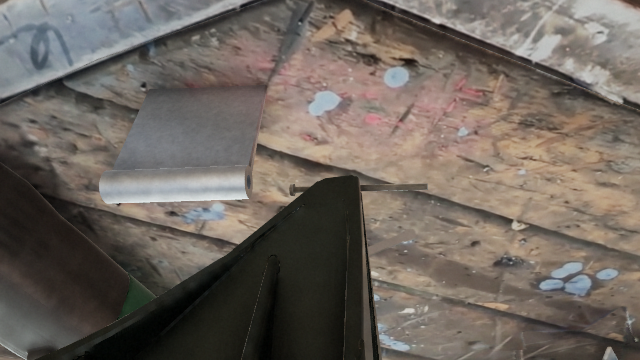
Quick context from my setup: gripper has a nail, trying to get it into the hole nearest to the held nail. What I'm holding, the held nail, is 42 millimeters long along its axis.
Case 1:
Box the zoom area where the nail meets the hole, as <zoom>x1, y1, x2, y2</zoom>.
<zoom>230, 120, 410, 300</zoom>
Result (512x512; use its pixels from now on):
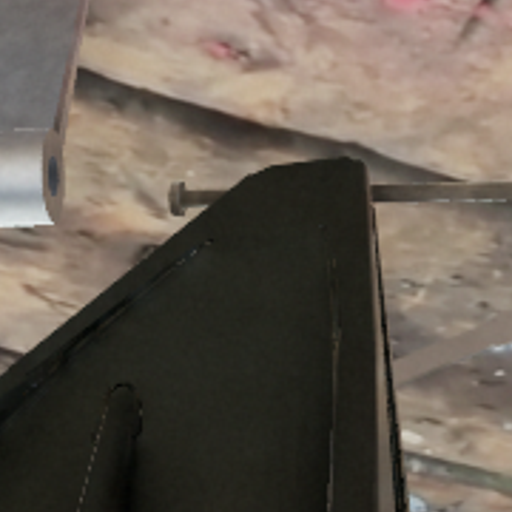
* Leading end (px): (173,199)
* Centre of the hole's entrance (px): (53,176)
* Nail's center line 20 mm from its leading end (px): (354,194)
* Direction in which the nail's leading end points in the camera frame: [-0.97, 0.03, 0.23]
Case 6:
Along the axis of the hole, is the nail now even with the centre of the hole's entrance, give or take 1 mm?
No
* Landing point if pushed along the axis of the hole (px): (47,203)
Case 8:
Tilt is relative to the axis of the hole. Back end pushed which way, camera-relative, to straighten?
Away from the camera.
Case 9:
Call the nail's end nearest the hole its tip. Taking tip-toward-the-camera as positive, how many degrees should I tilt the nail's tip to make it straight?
7 degrees
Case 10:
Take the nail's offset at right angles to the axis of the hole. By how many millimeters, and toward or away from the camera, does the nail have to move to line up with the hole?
3 mm away from the camera.
